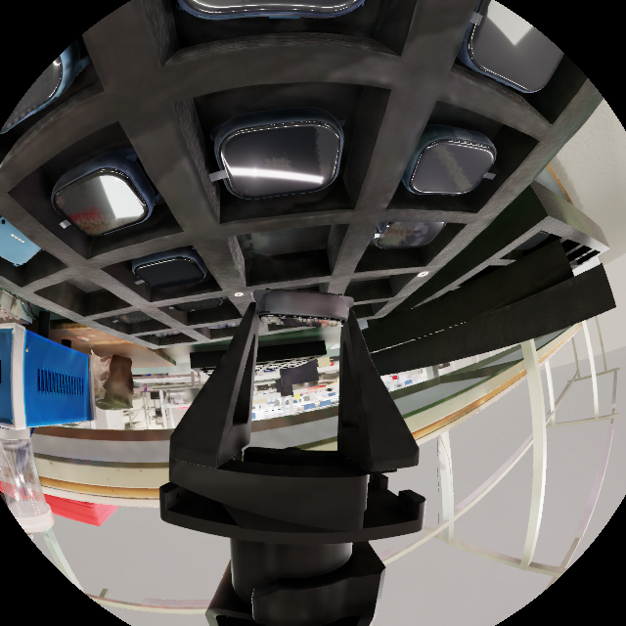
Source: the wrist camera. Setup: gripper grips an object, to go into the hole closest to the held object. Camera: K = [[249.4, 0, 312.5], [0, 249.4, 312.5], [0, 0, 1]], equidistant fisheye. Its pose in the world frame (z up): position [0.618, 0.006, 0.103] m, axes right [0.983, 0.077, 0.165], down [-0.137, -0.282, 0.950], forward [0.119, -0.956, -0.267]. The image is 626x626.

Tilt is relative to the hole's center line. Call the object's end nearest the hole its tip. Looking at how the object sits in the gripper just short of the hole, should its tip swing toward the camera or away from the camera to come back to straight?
Its tip should swing 6° away from the camera.
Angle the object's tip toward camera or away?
away
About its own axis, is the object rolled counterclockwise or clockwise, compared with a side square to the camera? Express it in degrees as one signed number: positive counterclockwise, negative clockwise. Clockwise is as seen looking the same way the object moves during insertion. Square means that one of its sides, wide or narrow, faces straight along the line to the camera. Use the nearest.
-5
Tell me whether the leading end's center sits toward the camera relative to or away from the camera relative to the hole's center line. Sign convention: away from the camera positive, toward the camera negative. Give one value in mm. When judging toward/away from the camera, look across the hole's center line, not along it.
0.1
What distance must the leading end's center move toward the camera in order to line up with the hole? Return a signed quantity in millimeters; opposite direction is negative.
0.1
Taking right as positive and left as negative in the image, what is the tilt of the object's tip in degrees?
12°
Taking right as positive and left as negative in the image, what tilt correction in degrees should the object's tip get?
-12°
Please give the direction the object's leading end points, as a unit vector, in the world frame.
[0.20, 0.12, -0.97]
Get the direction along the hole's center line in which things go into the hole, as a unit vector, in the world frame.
[0.00, 0.00, -1.00]
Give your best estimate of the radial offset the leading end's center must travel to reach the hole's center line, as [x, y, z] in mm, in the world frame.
[-4.4, -0.2, 0.0]
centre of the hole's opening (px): x=288, y=259
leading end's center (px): x=302, y=295
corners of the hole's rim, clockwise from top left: x=223, y=237, x=349, y=222, x=331, y=275, x=245, y=286
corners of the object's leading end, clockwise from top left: x=263, y=284, x=346, y=291, x=331, y=304, x=266, y=299
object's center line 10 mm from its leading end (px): x=301, y=314
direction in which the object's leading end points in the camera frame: [0.05, -0.99, 0.16]
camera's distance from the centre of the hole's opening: 13.9 cm
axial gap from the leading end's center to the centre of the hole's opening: 22.4 mm
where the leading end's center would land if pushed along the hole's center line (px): x=296, y=258
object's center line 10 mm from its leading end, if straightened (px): x=305, y=314
